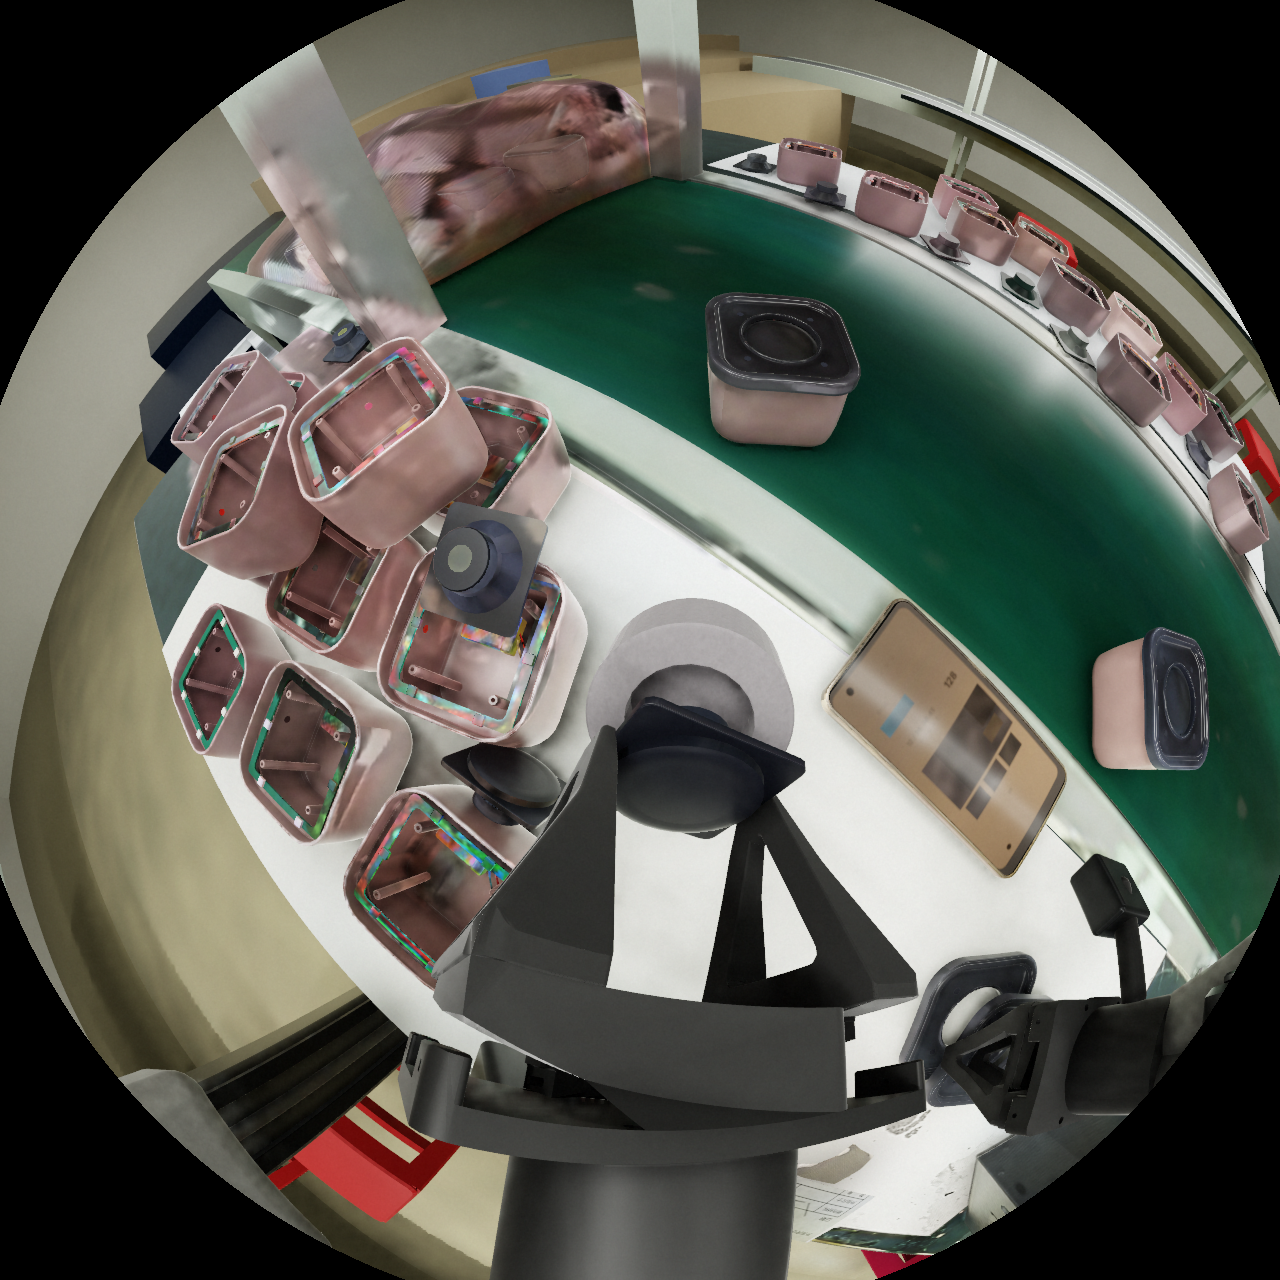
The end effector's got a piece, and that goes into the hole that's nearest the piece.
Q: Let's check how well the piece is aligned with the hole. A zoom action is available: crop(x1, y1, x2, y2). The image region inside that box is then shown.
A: crop(550, 560, 830, 840)
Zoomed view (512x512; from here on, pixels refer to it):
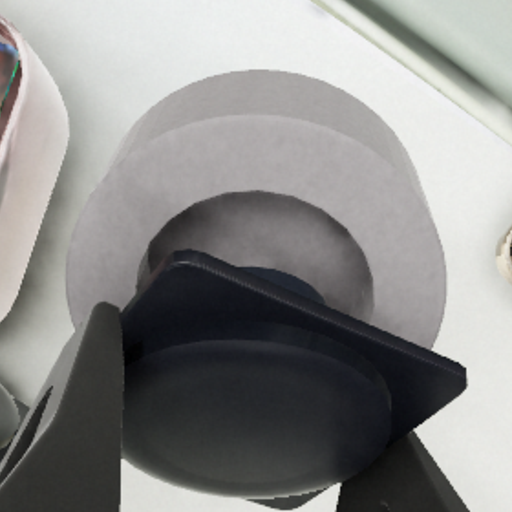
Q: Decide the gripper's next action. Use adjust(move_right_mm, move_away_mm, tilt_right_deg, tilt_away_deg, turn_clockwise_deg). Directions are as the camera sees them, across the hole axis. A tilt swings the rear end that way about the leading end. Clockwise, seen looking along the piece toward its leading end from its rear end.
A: adjust(0.3, 0.0, -2, -19, 0)
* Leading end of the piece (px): [250, 317]
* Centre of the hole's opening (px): [254, 301]
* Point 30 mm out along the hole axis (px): [244, 399]
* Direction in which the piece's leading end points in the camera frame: [0.11, -0.62, 0.77]
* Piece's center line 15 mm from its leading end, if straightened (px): [245, 365]
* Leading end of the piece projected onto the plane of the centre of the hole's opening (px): [252, 301]
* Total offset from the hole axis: 0.3 mm
